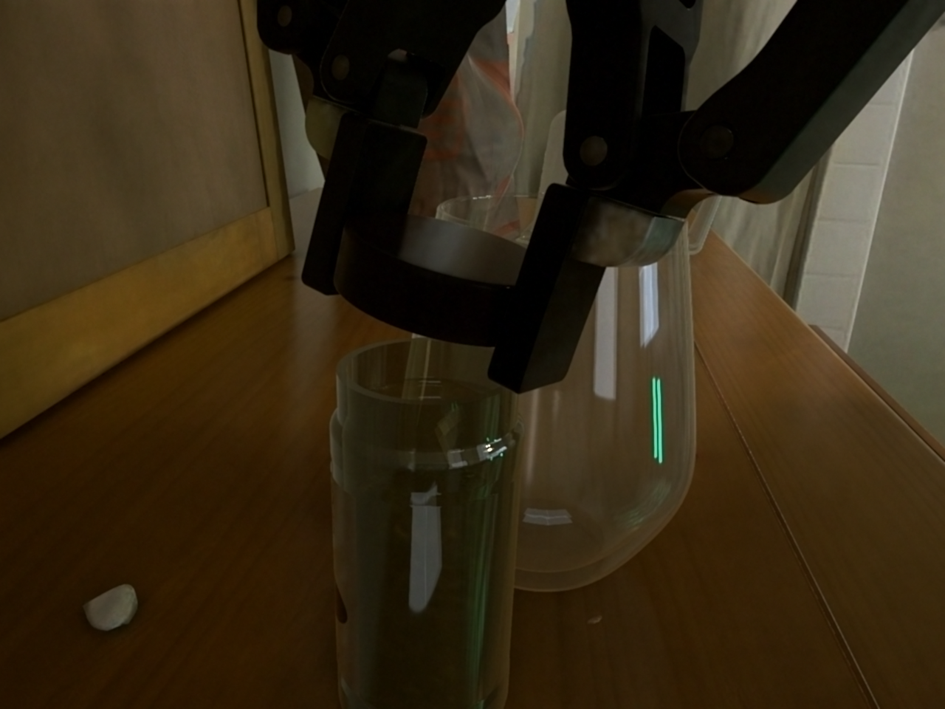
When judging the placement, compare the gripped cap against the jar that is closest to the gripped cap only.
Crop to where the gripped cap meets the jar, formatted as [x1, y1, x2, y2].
[280, 160, 650, 530]
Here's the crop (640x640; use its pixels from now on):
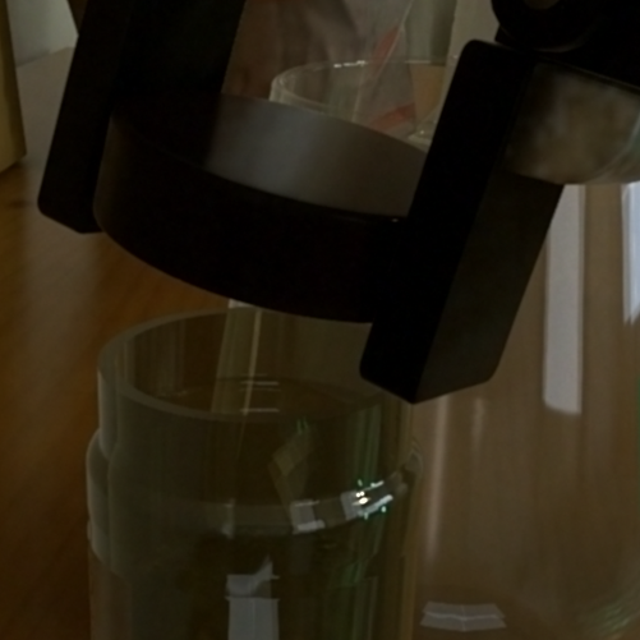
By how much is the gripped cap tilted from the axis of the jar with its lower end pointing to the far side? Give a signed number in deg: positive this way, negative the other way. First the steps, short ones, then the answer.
If it were straight, the gripped cap would be seen about 74° from end-on
It's seen about 72° from end-on
Its upper end leans 74 - 72 = 2° to the near side, so its lower end points to the far side
Answer: +2
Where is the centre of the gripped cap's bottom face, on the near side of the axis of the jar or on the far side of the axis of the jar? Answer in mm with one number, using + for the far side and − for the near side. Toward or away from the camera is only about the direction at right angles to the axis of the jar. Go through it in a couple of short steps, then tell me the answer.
Lower end at [277, 244], jar at [258, 358]
Gap along the axis ≈ 13.9 mm
Pushed straight on, it lands at [275, 353]
Its miss has a component of 5.4 px to the far side
Scale that way ≈ 2.95 px/mm
Offset = 5.4 / 2.95 = 1.8 mm
Answer: +1.8
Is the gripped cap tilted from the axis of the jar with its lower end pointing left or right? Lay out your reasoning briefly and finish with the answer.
Lower end at [277, 244]
10 mm back along its center line: [297, 164]
If it were straight, that would be at [279, 161]
The difference has a component of 18.2 px right
At about 8.6 px/mm, that's 18.2 / 8.6 = 2.1 mm
Its upper end leans asin(2.1 / 10) = 12° that way, so its lower end points left
Answer: Left
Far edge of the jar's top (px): [260, 306]
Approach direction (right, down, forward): [-0.04, 0.94, 0.34]
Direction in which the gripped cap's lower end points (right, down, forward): [-0.25, 0.90, 0.37]
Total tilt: 12°
